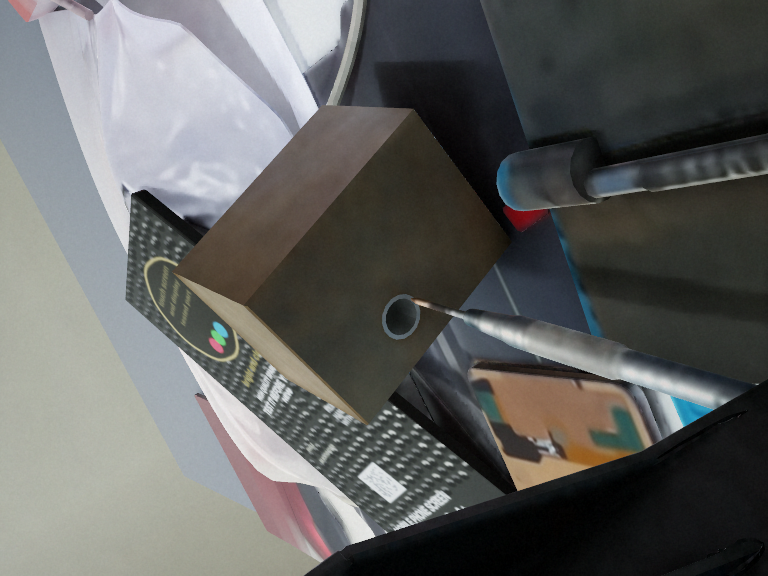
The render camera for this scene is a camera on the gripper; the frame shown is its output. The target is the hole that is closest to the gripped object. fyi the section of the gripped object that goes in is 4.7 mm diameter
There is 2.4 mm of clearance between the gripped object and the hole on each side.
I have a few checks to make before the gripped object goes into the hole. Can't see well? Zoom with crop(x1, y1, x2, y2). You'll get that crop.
crop(350, 240, 480, 370)
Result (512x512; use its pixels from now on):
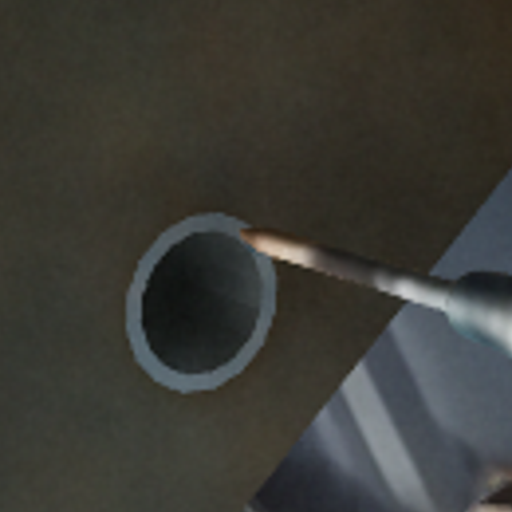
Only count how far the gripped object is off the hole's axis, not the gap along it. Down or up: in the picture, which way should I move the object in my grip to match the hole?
down
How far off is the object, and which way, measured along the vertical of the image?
5.1 mm toward the top
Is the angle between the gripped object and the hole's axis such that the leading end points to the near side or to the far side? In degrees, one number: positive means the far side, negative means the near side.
+3
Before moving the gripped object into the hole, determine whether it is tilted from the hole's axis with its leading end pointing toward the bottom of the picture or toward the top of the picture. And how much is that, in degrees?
1 degree down
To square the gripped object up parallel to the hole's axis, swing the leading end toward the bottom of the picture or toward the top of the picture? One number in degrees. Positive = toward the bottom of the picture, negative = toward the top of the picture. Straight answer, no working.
-1
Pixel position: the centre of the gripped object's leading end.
(242, 232)
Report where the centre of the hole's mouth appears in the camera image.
(202, 302)
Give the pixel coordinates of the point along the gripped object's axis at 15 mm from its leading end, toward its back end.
(376, 273)
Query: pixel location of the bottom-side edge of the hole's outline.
(177, 373)
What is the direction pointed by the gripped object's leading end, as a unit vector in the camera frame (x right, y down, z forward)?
[-0.52, -0.15, 0.84]
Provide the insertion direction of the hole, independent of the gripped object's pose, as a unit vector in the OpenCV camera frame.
[-0.55, -0.19, 0.81]
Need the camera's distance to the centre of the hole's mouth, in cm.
22.9 cm
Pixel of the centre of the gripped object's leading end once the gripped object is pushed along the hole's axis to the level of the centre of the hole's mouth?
(223, 226)
